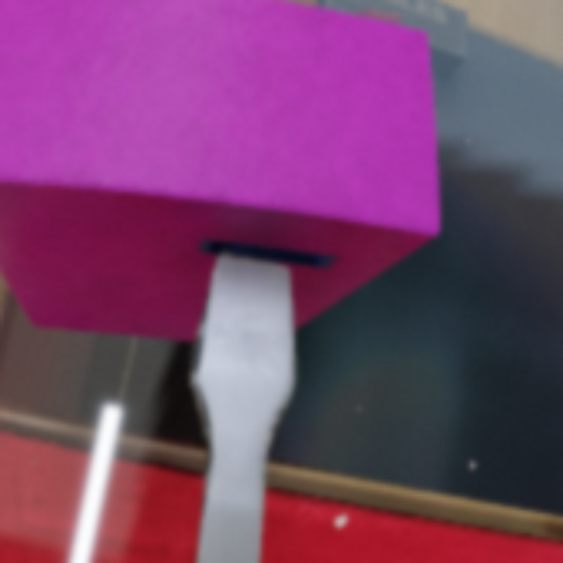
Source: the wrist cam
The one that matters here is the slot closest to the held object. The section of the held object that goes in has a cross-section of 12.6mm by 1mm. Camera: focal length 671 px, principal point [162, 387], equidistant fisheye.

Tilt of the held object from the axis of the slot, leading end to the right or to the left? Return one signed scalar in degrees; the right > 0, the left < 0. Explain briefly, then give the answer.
Leading end at [253, 254]
30 mm back along its center line: [237, 479]
If it were straight, that would be at [236, 479]
The difference has a component of 0.5 px to the right
At about 7.74 px/mm, that's 0.5 / 7.74 = 0.1 mm
Its tail end leans asin(0.1 / 30) = 0° that way
Answer: 0

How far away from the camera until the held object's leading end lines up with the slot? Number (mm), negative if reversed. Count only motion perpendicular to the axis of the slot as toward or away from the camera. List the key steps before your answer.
Leading end at [253, 254], slot at [267, 254]
Gap along the axis ≈ 2.3 mm
Pushed straight in, it lands at [254, 238]
Its miss has a component of 14.5 px nearer to the camera
Scale that way ≈ 2.22 px/mm
Offset = 14.5 / 2.22 = 6.5 mm
Answer: 6.5

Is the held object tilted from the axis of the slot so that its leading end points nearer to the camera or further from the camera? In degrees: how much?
further, 1°

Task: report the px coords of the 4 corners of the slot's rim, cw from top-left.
[212, 240], [330, 256], [318, 266], [206, 252]

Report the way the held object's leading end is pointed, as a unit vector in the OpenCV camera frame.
[0.09, -0.99, 0.11]

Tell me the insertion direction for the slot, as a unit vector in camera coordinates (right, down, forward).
[0.09, -0.99, 0.10]

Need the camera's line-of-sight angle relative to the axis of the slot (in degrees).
72°

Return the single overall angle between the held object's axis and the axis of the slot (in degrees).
1°
